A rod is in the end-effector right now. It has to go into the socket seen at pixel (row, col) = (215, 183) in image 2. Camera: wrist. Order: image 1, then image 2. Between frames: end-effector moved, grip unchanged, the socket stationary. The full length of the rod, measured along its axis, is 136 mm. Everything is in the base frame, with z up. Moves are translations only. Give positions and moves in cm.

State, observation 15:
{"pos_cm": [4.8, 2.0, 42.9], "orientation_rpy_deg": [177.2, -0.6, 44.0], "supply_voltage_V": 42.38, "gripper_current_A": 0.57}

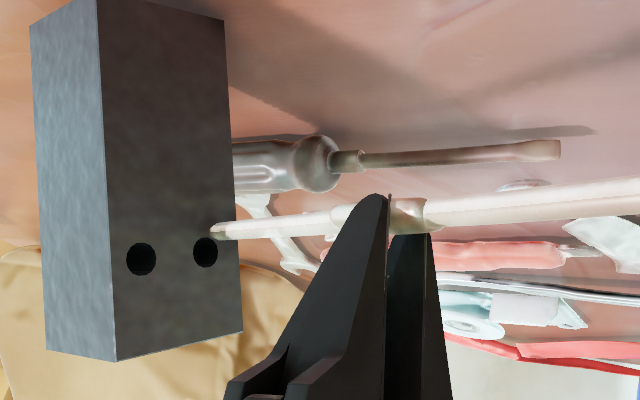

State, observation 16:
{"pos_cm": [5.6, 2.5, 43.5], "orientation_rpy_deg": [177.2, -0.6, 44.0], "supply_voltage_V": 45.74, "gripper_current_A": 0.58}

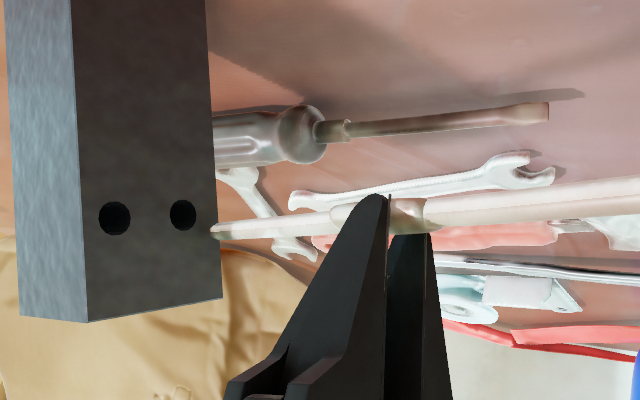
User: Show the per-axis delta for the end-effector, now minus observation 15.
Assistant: [0.8, 0.5, 0.6]
